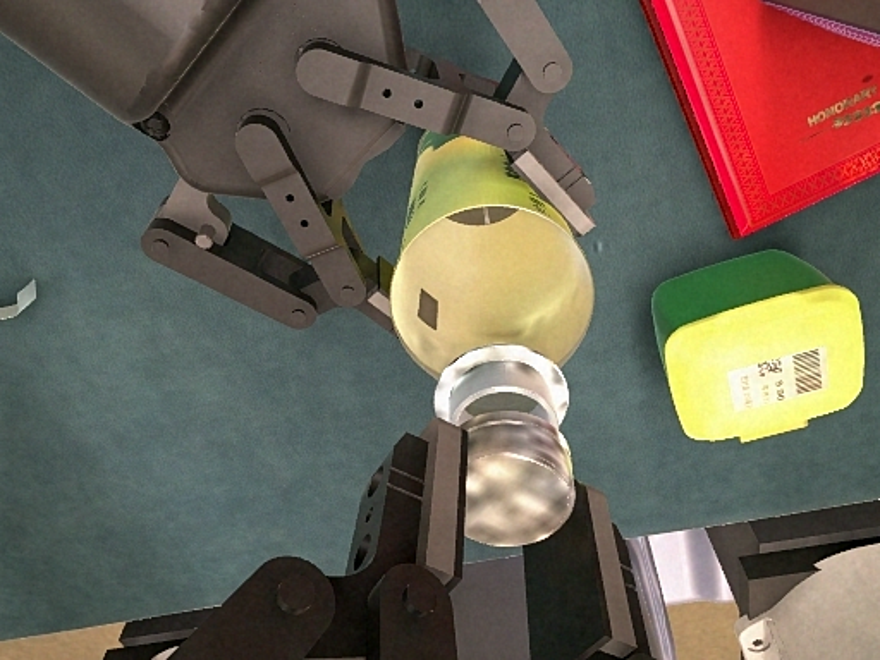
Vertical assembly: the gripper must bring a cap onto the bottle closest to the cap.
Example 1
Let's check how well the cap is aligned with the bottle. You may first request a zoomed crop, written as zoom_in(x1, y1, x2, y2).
zoom_in(410, 330, 610, 530)
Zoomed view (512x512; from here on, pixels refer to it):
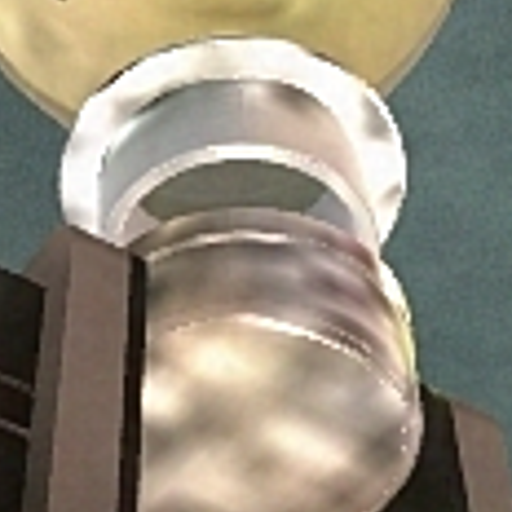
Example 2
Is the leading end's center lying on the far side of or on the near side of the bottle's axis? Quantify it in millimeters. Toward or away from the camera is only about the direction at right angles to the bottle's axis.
far side, 1.7 mm
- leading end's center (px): (242, 336)
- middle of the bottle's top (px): (238, 262)
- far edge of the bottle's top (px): (249, 368)
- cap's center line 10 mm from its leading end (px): (247, 423)
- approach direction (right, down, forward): [0.01, -0.52, 0.86]
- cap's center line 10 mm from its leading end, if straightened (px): (250, 422)
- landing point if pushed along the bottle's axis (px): (236, 277)
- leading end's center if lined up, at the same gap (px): (244, 320)
